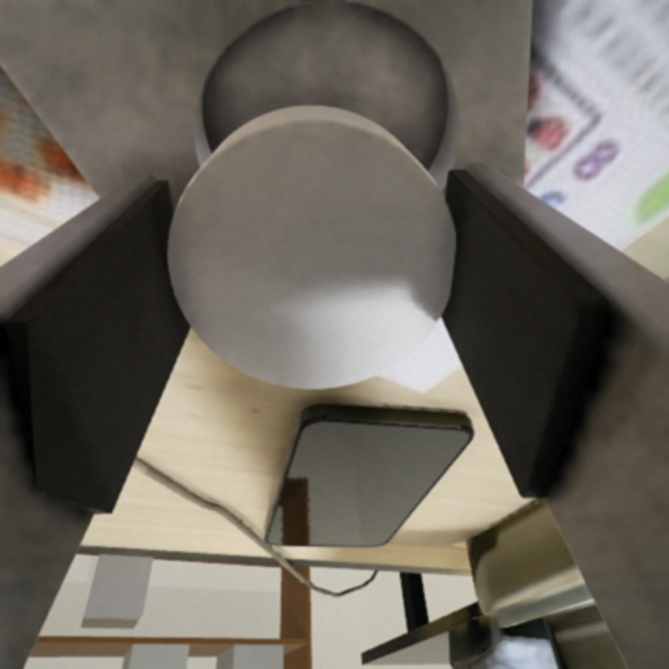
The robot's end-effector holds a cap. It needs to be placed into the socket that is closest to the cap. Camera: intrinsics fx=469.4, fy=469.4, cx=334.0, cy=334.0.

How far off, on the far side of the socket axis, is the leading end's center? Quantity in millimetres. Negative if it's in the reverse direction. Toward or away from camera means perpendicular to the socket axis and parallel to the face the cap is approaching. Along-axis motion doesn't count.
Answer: 13.5
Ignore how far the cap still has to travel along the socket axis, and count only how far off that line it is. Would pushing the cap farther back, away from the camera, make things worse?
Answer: Yes
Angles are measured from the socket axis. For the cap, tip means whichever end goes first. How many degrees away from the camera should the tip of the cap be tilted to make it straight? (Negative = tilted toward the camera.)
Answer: -17°
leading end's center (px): (313, 239)
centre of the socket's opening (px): (328, 155)
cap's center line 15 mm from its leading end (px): (314, 267)
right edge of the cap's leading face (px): (433, 231)
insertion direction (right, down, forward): [-0.05, -0.75, 0.65]
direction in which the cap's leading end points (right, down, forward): [-0.05, -0.53, 0.85]
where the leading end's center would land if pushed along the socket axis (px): (312, 211)
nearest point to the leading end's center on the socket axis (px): (331, 182)
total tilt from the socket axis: 17°
